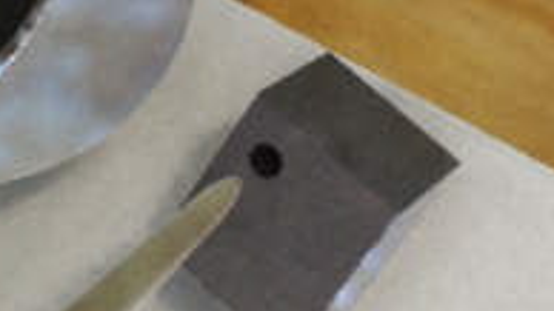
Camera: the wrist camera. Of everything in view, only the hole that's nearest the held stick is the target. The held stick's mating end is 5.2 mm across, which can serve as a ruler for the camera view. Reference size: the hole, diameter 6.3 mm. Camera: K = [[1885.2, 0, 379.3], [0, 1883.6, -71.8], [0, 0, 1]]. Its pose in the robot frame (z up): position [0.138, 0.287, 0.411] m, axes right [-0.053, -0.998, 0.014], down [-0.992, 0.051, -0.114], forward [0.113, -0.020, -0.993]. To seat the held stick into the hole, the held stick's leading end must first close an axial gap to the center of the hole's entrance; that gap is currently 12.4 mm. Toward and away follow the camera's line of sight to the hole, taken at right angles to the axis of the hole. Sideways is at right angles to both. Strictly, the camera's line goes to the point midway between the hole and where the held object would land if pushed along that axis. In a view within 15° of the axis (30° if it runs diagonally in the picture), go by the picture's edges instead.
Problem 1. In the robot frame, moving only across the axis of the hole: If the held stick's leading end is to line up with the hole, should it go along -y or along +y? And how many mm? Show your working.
Move down in the image ≈ -0.2 mm, along [-0.86, -0.50, -0.02]
Move farther from the camera ≈ 0.4 mm, along [-0.43, 0.75, -0.50]
y: -0.2 × -0.5 + 0.4 × 0.75 = 0.4 mm
Final answer: 0.4 mm +y
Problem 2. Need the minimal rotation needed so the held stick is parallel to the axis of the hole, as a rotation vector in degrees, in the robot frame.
[-19, -8, -2]
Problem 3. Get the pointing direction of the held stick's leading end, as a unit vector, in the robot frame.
[0.14, -0.12, -0.98]
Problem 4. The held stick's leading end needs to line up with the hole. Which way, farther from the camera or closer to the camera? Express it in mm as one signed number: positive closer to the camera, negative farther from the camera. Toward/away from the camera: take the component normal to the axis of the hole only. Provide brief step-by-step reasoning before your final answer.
Leading end at (234, 183), hole at (265, 161)
Gap along the axis ≈ 12.4 mm
Pushed straight in, it lands at (268, 161)
Its miss has a component of 1.8 px closer to the camera
Scale that way ≈ 4.9 px/mm
Offset = 1.8 / 4.9 = 0.4 mm
Final answer: -0.4
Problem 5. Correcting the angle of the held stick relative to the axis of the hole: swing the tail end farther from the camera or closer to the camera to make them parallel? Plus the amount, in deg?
20° farther
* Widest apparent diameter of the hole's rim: 37 px
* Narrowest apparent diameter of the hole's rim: 31 px
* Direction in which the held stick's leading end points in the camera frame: [0.09, -0.03, 1.00]
